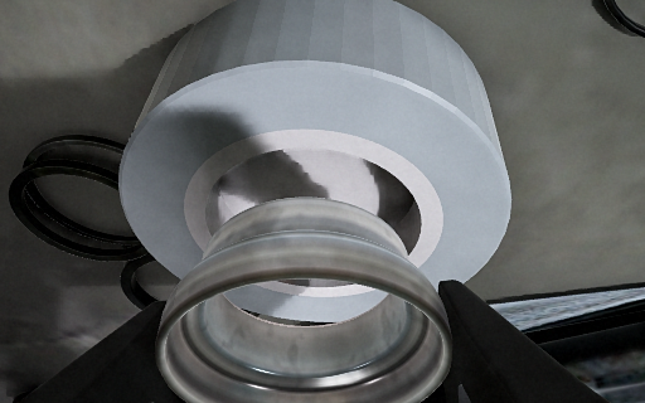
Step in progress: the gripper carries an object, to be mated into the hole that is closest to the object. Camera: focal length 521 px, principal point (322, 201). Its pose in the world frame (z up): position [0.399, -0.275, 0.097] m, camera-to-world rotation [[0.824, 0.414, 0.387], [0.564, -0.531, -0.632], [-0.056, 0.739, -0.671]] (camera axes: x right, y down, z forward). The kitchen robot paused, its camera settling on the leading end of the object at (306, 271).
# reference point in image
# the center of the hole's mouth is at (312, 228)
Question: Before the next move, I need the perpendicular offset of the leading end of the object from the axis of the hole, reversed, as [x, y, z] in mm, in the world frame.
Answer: [3.1, -4.3, 0.0]
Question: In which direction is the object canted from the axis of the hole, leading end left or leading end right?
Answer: Left
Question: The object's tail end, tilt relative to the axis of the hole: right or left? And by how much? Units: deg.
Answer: Right, 4 deg
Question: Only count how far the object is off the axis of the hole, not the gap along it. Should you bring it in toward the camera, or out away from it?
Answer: Out away from it
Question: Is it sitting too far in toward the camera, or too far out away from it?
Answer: Too far in toward the camera
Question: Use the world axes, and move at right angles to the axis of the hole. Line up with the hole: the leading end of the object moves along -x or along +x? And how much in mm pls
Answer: +x, 3.1 mm
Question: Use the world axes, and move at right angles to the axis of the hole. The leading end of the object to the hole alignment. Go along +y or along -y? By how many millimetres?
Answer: -y, 4.3 mm
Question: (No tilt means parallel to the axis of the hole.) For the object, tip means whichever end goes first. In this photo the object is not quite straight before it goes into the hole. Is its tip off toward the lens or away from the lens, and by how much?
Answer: Away from the lens, 6°
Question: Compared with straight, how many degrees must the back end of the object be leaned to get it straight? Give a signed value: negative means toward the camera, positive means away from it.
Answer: +6°
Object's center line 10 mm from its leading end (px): (305, 322)
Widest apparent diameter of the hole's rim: 217 px
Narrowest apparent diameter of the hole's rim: 138 px
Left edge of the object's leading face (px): (202, 267)
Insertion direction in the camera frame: [0.06, -0.74, 0.67]
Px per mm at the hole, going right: 5.3
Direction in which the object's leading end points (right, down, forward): [-0.02, -0.67, 0.74]
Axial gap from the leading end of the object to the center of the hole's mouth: 13.6 mm
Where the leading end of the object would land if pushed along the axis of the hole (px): (311, 209)
